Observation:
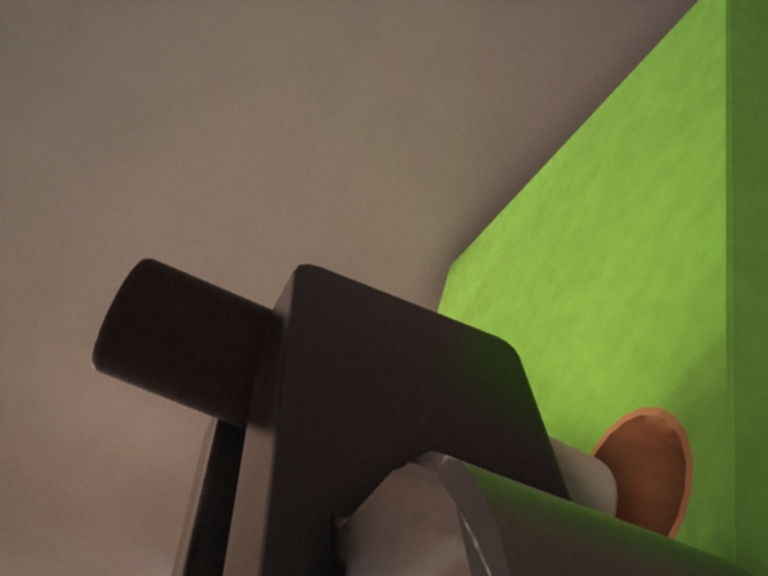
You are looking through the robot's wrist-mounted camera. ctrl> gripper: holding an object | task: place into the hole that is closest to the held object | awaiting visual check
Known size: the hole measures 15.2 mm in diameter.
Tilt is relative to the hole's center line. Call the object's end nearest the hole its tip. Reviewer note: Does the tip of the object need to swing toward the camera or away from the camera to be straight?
The tip needs to swing 2° toward the camera.
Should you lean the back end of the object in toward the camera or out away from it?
away
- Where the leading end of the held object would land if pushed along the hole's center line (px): [610, 524]
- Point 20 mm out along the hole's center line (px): [435, 408]
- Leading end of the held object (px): [584, 513]
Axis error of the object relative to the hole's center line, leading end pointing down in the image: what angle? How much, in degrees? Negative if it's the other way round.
+1
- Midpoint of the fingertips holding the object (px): [360, 381]
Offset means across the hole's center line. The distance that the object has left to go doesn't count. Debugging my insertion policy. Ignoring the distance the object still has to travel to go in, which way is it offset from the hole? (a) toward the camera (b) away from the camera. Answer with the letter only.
b
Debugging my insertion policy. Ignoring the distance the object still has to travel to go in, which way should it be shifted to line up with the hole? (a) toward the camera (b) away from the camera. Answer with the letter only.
a
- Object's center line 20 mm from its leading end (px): [393, 426]
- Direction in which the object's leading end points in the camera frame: [0.88, 0.44, 0.20]
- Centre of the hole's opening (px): [626, 492]
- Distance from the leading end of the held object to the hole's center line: 3 mm
